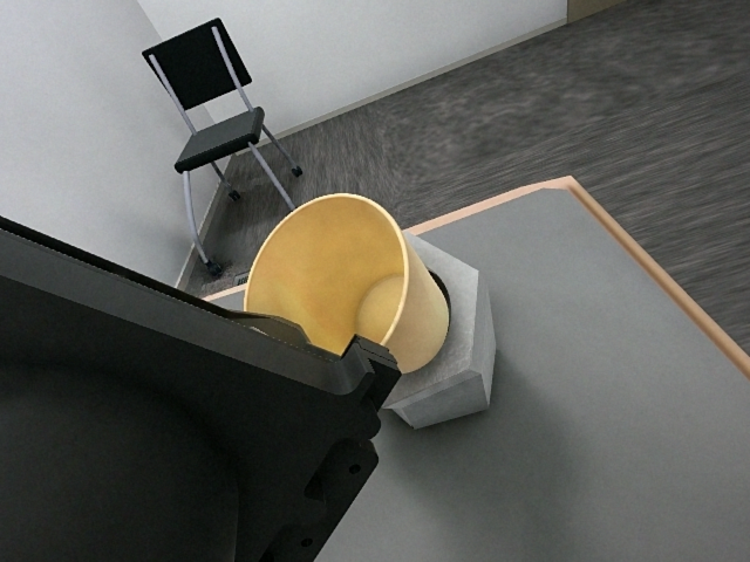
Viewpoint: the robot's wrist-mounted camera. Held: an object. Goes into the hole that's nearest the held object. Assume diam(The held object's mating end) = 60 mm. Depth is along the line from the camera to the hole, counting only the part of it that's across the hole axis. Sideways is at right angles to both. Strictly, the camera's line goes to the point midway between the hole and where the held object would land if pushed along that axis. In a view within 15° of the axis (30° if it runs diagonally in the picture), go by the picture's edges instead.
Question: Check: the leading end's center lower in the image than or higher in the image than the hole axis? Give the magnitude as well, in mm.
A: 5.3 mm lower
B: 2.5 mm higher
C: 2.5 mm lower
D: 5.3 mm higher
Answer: C
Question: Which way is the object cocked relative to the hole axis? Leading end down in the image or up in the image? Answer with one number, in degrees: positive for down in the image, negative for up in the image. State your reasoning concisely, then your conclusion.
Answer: Leading end at [399, 321]
50 mm back along its center line: [352, 300]
If it were straight, that would be at [355, 298]
The difference has a component of 2.8 px down in the image
At about 2.27 px/mm, that's 2.8 / 2.27 = 1.2 mm
Its back end leans asin(1.2 / 50) = 1° that way, so its leading end points up in the image
=> -1
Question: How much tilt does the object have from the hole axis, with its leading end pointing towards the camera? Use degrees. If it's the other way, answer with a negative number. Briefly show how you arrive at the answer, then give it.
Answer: If it were straight, the object would be seen about 26° from end-on
It's seen about 27° from end-on
Its back end leans 27 - 26 = 1° away from the camera, so its leading end points towards the camera
=> 1
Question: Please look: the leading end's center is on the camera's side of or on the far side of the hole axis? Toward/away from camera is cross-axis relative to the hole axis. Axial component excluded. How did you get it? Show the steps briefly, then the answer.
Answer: Leading end at [399, 321], hole at [395, 313]
Gap along the axis ≈ 1.6 mm
Pushed straight in, it lands at [400, 321]
Its miss has a component of 8.5 px towards the camera
Scale that way ≈ 1.59 px/mm
Offset = 8.5 / 1.59 = 5.3 mm
=> camera's side
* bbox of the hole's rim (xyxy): [346, 260, 450, 371]
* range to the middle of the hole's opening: 20.6 cm
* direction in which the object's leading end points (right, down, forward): [0.47, 0.28, 0.84]
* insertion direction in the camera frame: [0.45, 0.29, 0.85]
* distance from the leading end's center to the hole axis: 5.9 mm
